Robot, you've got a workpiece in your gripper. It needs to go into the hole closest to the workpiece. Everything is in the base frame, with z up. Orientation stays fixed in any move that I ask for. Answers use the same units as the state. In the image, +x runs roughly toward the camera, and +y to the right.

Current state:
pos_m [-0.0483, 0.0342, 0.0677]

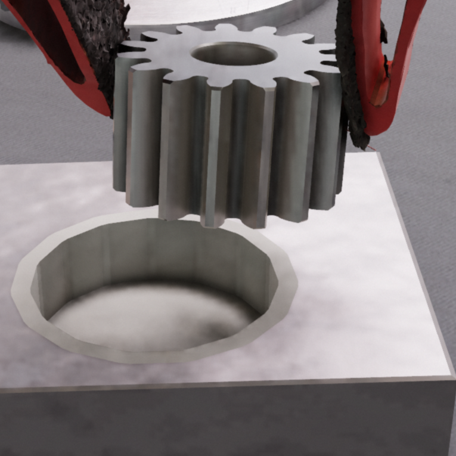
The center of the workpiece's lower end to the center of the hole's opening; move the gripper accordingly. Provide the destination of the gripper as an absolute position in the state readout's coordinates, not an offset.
[-0.0470, 0.0204, 0.0472]
